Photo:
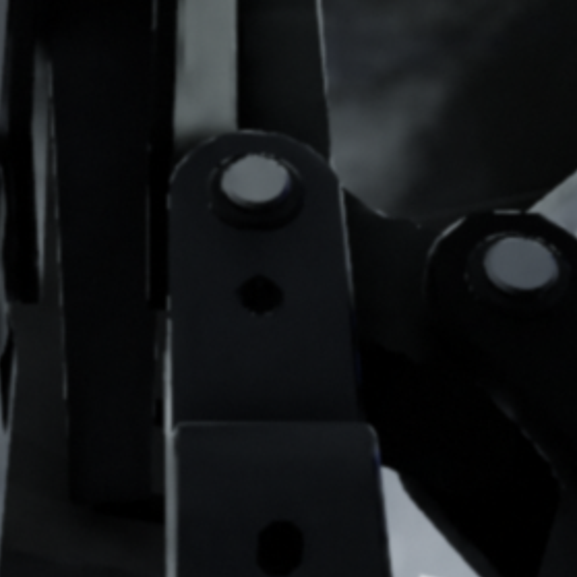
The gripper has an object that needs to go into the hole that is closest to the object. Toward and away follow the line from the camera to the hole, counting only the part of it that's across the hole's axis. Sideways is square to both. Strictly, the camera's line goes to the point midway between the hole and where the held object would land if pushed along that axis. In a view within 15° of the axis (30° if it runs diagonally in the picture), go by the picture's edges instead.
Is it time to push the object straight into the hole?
Not yet. Tilt the object's tail end 14° to the right and 6° further from the camera, pivoting on its leading end. Turn it 8° clockwise, as seen from its tail end. Move the object 0.0031 m to the right and 0.0020 m further from the camera. Then push it straight in.

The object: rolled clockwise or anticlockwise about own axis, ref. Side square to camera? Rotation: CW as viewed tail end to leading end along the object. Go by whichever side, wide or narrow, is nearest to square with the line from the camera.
anticlockwise

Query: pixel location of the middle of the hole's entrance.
[135, 504]

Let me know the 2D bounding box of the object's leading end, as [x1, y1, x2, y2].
[69, 485, 150, 511]

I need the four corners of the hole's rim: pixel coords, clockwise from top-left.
[93, 482], [177, 498], [177, 527], [92, 512]

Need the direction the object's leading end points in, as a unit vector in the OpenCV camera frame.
[0.00, 0.75, 0.67]

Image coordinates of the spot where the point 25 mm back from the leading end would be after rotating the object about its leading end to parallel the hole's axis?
[165, 380]

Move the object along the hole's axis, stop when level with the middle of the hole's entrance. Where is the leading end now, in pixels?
[106, 505]
